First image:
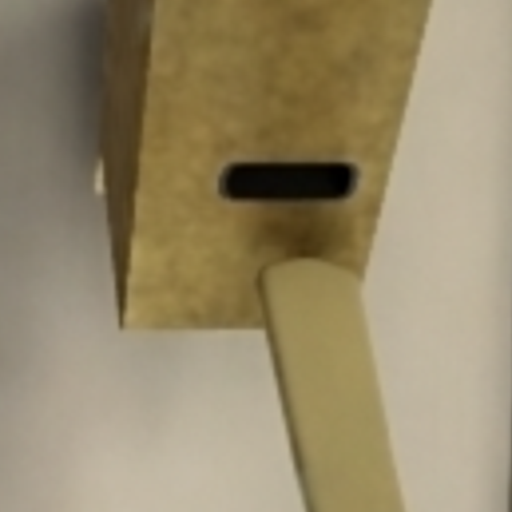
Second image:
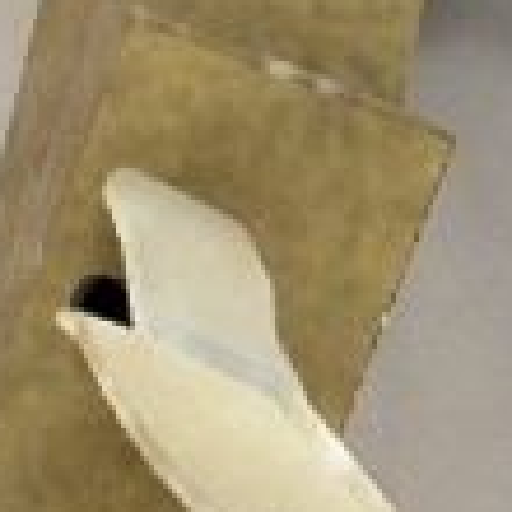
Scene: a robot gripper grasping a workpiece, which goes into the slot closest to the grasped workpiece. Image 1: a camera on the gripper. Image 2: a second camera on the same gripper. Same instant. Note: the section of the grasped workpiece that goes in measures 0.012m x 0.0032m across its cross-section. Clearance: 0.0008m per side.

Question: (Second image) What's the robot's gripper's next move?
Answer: Twist the workpiece 6 degrees anticlockwise, as seen from its back end. Move the workpiece 0.1 cm to the left and 1.0 cm toward the bottom of the picture. Then guide it straight in.
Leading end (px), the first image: [303, 262]
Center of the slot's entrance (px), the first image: [288, 181]
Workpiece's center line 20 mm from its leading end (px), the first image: [327, 404]
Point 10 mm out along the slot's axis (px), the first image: [300, 253]
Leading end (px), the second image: [173, 209]
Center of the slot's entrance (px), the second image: [161, 330]
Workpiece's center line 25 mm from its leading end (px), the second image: [199, 257]
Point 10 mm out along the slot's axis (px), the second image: [172, 350]
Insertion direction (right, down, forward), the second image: [-0.14, -0.15, 0.98]
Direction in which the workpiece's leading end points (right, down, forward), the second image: [-0.12, -0.17, 0.98]
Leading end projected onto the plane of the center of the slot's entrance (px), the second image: [171, 206]
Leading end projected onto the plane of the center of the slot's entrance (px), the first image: [301, 248]
